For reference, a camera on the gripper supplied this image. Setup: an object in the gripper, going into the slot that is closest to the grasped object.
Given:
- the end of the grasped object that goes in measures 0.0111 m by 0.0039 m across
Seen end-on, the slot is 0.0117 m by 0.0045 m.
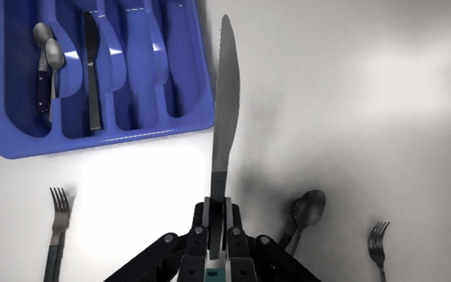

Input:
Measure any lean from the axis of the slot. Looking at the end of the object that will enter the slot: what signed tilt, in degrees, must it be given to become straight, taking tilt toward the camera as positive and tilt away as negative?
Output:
-1.7°
